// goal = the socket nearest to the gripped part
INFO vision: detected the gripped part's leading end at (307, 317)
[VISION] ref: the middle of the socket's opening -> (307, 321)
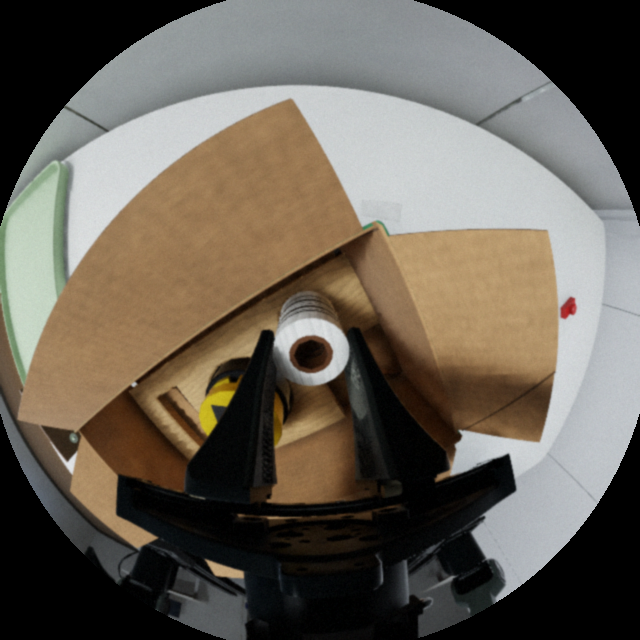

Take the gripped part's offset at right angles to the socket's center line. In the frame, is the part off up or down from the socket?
up
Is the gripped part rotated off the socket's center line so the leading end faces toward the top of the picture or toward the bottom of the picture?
Up
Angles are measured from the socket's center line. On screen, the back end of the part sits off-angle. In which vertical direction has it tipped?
Down
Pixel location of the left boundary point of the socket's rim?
(277, 321)
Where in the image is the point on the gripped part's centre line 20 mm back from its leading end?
(309, 330)
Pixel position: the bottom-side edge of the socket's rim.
(307, 348)
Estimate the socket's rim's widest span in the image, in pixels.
59 px
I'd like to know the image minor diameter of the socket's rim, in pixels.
56 px
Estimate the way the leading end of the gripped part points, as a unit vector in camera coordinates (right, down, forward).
[-0.08, -0.36, 0.93]
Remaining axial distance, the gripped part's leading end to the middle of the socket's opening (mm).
Can't tell exactly when looking along the axis: probably 0 to 16 mm. A side view would settle it.
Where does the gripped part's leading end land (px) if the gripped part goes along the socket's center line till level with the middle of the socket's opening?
(307, 314)
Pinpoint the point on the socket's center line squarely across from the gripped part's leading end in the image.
(307, 324)
